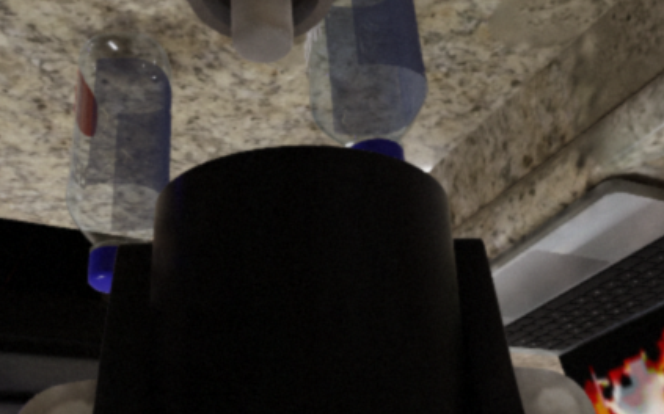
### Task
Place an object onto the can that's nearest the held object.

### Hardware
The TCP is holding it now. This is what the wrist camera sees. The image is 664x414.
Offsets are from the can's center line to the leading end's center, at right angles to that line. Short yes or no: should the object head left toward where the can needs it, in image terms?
Yes

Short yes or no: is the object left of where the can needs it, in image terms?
No

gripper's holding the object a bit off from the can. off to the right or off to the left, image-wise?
to the right

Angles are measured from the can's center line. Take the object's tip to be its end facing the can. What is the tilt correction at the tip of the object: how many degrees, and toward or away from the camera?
4° away from the camera

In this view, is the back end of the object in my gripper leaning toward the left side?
Yes

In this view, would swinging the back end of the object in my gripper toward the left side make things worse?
Yes

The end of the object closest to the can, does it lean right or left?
It leans right.

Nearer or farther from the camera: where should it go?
nearer
